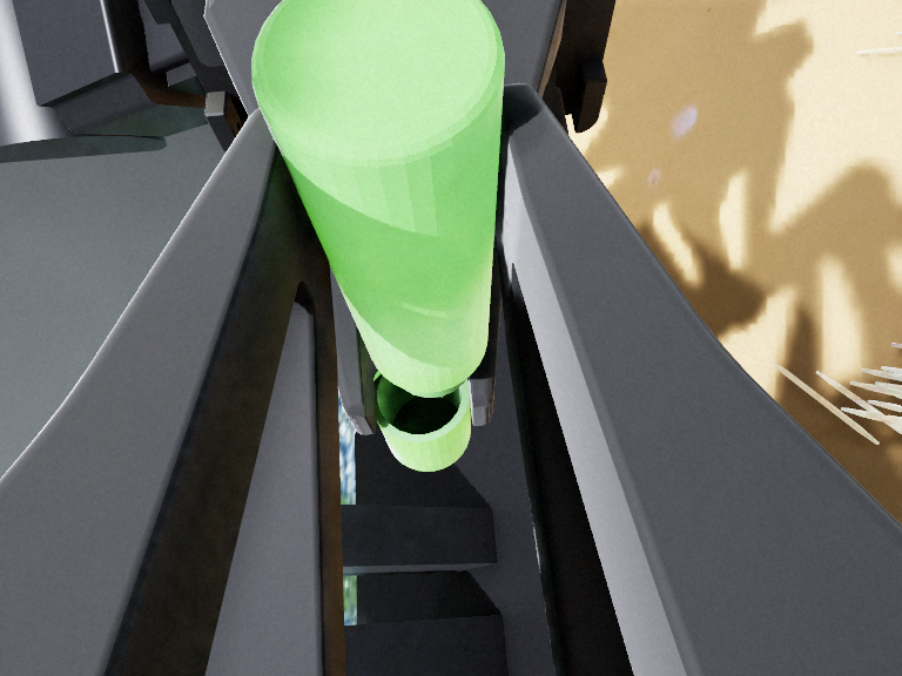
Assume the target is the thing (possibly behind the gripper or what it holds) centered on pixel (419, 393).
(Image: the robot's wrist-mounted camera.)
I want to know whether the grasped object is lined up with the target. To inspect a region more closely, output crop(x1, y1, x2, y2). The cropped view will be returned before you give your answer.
crop(220, 80, 640, 500)
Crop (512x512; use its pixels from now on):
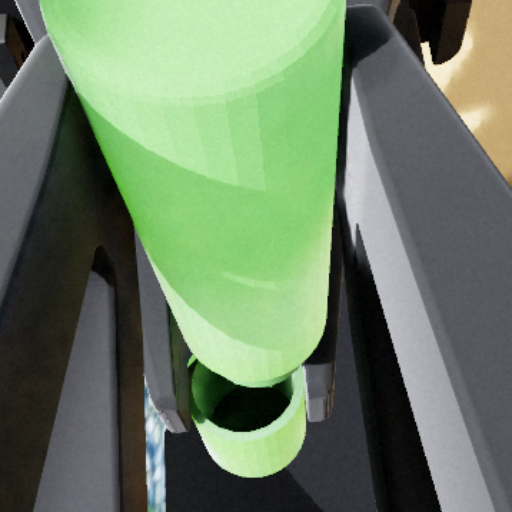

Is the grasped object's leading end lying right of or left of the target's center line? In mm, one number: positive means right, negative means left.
3.3

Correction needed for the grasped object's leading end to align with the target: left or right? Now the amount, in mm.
3.3 mm left

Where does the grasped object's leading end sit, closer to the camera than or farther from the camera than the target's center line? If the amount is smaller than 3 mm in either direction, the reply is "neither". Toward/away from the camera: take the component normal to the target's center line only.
neither

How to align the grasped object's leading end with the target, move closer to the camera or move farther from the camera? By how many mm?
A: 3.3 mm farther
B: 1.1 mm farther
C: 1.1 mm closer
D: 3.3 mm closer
C

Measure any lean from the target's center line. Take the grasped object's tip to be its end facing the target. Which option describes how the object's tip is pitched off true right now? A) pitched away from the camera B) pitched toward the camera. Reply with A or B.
A

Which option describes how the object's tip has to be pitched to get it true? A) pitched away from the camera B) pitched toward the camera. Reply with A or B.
B

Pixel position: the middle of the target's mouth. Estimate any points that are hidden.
(243, 381)

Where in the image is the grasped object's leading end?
(257, 337)

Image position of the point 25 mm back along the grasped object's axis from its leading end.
(244, 262)

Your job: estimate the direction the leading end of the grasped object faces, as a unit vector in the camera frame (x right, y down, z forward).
[0.03, 0.36, 0.93]

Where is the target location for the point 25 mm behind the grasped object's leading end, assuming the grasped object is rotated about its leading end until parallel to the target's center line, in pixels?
(243, 249)

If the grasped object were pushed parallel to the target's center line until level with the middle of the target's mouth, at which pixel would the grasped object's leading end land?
(262, 370)

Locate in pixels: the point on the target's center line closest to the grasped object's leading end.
(235, 349)
